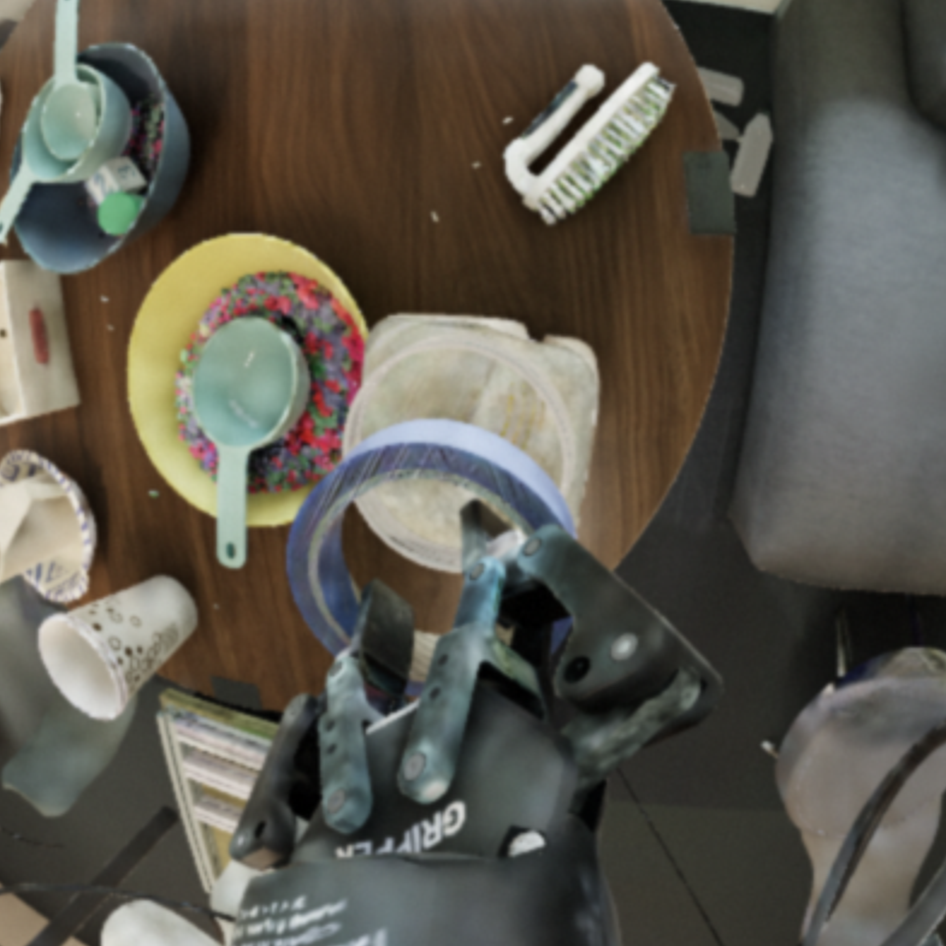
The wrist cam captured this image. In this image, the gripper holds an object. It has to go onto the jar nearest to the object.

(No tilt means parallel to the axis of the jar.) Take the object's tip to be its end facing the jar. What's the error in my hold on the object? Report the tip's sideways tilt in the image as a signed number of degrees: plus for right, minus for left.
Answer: -5°

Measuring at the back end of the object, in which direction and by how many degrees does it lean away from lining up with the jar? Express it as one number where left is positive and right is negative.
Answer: -5°

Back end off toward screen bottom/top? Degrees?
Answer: Toward screen bottom, 6°

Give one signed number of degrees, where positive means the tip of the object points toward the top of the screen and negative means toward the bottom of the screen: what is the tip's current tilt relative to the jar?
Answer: 6

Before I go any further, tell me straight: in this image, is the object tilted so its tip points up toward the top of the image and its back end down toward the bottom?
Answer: Yes

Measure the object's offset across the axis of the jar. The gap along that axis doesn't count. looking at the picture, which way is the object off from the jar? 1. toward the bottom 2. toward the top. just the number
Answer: 1

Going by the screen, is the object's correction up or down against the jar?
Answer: The correction is up on the screen.

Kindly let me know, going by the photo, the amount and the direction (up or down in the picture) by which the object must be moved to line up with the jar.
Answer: Up, 29.7 mm
